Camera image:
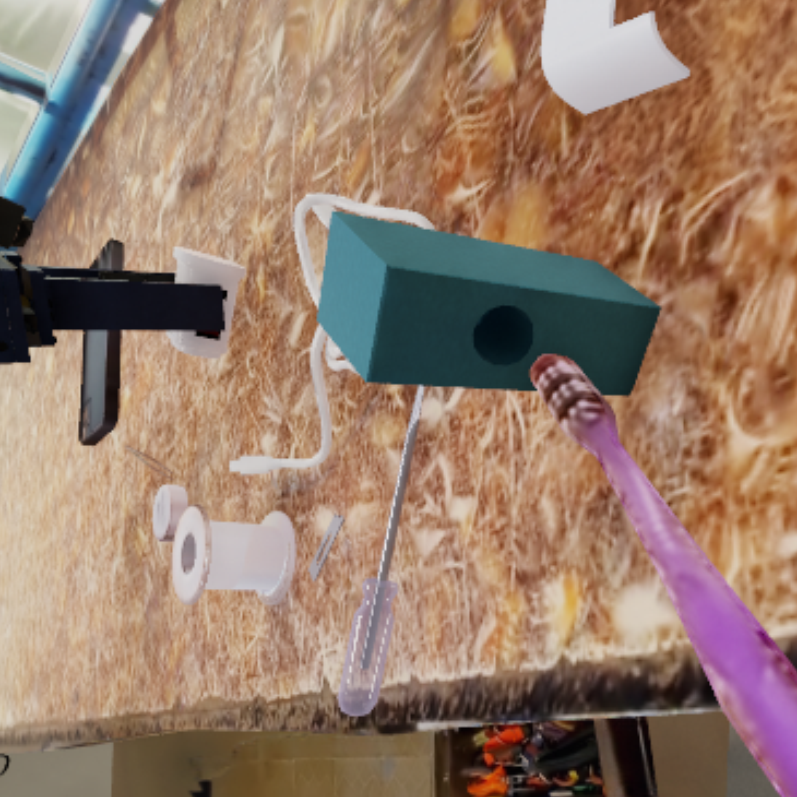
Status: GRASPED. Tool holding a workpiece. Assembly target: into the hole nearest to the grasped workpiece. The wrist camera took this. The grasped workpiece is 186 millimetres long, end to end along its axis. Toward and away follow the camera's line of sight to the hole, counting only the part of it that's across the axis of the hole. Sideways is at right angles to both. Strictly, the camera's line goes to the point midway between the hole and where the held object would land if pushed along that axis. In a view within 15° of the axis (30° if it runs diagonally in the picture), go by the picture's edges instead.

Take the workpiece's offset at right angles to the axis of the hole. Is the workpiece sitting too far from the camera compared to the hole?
No

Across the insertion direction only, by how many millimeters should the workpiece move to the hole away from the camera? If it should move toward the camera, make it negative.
+2.6 mm

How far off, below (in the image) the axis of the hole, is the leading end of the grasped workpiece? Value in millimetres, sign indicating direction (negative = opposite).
-2.7

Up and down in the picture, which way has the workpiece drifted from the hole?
Up

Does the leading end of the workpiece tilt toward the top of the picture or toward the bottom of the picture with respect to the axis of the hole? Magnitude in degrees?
Up, 9°

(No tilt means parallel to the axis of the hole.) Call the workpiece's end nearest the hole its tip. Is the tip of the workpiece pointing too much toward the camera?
No

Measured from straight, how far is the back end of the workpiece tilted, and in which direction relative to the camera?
3°, toward the camera
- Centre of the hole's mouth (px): (503, 337)
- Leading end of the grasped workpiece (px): (548, 364)
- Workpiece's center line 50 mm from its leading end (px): (628, 483)
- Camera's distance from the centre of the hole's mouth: 23.9 cm
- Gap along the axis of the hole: 24.9 mm
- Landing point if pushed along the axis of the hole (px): (504, 324)
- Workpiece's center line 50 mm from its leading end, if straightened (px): (658, 463)
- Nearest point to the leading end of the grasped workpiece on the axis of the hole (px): (547, 377)
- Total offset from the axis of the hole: 3.8 mm
